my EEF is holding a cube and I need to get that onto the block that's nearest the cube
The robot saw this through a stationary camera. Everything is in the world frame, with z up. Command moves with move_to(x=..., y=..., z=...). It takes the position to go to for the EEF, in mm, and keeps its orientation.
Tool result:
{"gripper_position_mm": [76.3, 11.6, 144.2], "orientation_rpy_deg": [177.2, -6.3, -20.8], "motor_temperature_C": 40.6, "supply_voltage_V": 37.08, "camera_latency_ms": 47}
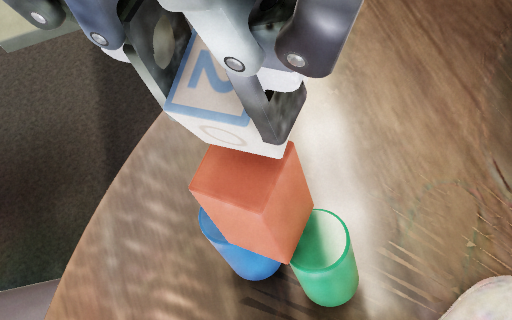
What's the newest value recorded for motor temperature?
40.6 C
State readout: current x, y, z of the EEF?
[76.3, 11.6, 144.2]
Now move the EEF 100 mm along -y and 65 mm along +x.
move_to(x=141.3, y=-88.4, z=144.2)
